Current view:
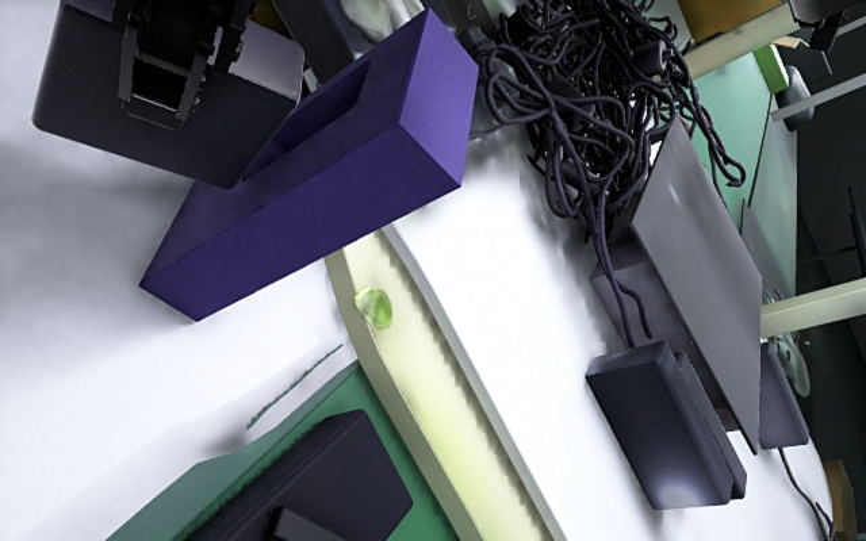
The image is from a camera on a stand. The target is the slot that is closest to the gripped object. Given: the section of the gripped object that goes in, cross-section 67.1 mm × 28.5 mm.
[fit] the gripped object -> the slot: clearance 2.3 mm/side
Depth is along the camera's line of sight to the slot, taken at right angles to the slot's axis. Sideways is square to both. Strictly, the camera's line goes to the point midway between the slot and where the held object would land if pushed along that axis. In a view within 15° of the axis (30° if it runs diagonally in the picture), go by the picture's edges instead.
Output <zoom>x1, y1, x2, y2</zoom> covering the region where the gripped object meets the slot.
<zoom>0, 0, 490, 490</zoom>
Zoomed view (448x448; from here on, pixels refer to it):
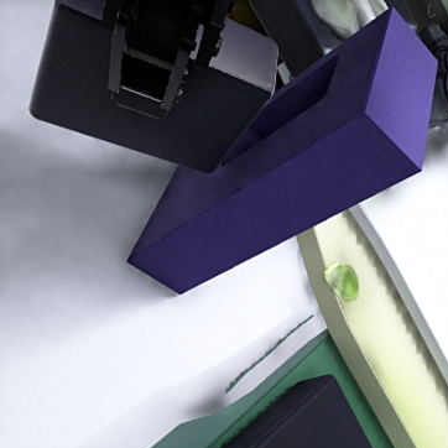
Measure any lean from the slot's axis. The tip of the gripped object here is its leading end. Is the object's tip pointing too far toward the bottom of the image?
No
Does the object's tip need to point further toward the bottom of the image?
Yes
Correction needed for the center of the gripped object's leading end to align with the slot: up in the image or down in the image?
Up
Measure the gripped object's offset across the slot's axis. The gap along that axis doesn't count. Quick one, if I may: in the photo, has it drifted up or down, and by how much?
Down, 10.0 mm
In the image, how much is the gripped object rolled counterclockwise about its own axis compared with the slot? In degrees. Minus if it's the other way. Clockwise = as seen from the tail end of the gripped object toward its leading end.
-3
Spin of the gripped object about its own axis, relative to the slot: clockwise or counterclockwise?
Clockwise
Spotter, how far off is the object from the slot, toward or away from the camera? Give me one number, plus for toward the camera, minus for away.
+13.0 mm
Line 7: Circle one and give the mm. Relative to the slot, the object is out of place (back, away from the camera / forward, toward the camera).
Forward, toward the camera, 13.0 mm
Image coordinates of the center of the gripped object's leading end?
(244, 114)
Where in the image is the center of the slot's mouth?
(277, 112)
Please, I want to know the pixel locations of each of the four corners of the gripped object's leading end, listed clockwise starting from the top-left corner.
(281, 43), (276, 94), (213, 176), (219, 130)
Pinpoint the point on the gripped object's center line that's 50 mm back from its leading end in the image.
(118, 65)
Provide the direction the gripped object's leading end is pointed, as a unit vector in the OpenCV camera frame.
[0.81, 0.25, 0.53]
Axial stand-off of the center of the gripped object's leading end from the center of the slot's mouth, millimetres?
13.5 mm
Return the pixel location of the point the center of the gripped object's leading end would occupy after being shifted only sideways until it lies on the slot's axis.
(254, 91)
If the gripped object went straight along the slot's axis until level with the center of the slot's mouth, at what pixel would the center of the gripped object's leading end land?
(269, 135)
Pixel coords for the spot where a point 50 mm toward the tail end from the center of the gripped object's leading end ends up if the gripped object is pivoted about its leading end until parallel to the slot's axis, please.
(141, 23)
